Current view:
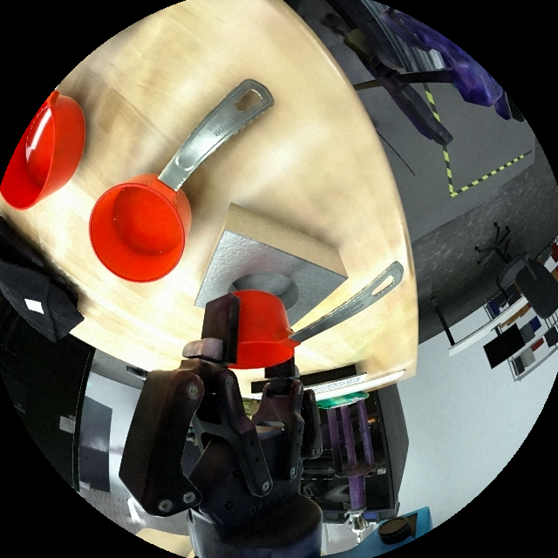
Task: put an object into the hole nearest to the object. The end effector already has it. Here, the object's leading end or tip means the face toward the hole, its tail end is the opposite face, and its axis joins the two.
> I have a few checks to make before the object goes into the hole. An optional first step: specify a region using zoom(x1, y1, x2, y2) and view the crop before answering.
zoom(170, 250, 340, 420)
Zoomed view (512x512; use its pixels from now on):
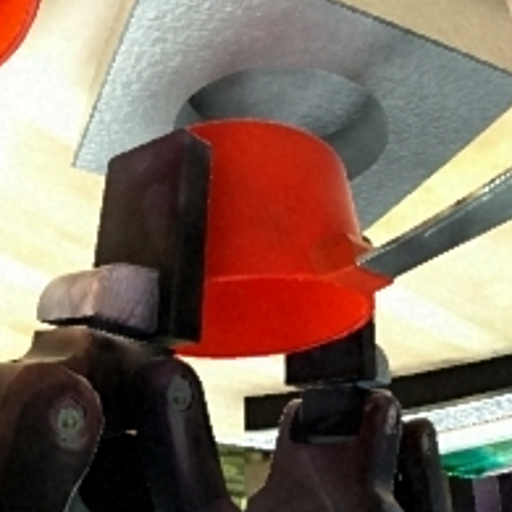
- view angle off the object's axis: 58 degrees
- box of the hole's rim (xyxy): [172, 66, 389, 196]
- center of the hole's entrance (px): (281, 140)
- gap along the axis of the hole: 12 mm
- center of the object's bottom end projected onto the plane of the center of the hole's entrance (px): (235, 138)
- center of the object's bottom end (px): (234, 180)
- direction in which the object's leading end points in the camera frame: [-0.15, -0.76, 0.64]
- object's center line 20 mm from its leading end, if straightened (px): (233, 259)
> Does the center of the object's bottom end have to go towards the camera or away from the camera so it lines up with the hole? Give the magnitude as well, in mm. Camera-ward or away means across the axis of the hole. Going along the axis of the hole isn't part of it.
1 mm away
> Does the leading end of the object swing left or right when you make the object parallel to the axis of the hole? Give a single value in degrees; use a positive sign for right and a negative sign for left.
5
